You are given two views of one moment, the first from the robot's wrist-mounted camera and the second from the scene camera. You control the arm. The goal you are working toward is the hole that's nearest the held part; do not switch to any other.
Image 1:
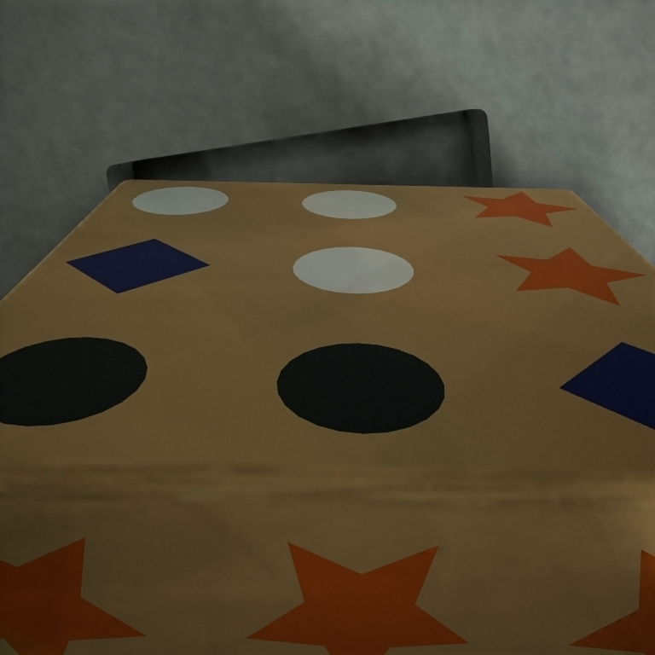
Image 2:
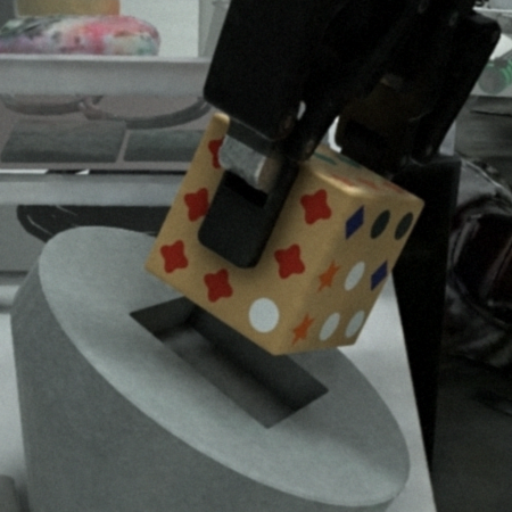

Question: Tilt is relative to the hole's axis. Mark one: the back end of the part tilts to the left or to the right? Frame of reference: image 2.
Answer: left
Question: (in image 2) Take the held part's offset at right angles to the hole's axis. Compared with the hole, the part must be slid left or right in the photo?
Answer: Right
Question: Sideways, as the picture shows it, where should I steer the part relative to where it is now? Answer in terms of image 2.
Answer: Further right
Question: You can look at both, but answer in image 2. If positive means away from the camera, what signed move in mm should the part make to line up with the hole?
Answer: +1.5 mm
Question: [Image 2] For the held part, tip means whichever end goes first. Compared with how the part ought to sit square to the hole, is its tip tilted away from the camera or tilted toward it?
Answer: Toward it
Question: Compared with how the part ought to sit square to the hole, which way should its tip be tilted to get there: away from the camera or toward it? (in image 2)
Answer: Away from the camera
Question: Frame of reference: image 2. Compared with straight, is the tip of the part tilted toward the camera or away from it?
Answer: The tip is tilted 4° toward the camera.
